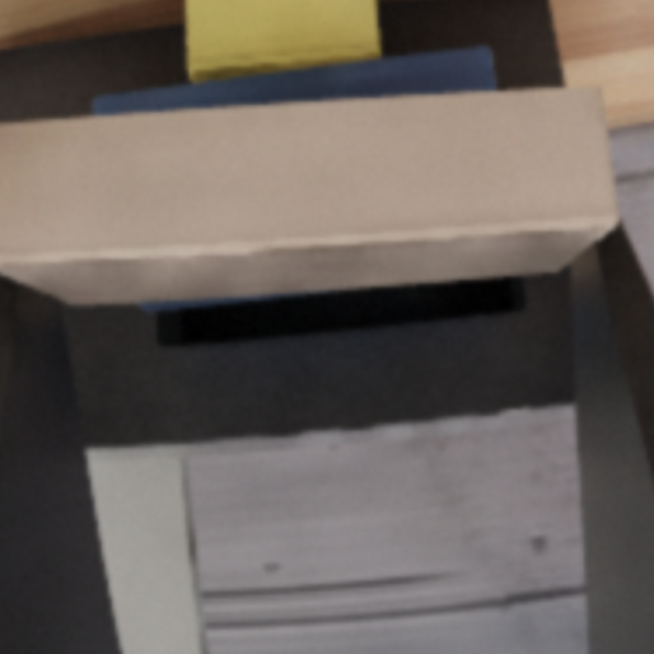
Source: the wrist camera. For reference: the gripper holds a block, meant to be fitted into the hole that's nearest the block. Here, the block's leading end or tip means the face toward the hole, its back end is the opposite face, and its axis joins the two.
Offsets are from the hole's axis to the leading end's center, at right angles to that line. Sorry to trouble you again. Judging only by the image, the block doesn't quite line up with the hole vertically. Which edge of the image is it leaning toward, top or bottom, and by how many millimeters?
Bottom, 3.3 mm
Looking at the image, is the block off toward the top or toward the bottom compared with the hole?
It's off toward the bottom of the image.
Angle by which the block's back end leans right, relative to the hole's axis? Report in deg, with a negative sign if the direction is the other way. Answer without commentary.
3
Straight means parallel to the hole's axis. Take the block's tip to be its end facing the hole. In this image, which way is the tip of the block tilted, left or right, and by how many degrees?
Left, 3 degrees
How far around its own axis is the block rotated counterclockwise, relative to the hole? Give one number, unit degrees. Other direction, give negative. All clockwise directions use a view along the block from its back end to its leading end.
-1
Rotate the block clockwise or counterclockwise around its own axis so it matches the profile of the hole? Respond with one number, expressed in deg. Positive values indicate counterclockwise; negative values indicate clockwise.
1
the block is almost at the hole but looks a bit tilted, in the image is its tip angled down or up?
its tip is angled up.
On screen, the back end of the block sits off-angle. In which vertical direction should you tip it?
Up
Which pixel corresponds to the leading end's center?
[308, 235]
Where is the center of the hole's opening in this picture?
[336, 285]
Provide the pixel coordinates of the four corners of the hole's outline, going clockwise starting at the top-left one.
[154, 258], [514, 221], [527, 310], [157, 347]
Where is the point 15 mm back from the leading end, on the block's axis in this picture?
[300, 206]
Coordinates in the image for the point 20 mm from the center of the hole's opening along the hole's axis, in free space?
[323, 254]
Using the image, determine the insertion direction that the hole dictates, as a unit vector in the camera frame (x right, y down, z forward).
[0.00, 0.33, 0.94]
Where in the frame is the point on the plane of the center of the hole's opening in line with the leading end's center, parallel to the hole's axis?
[338, 305]
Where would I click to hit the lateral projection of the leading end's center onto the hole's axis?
[305, 208]
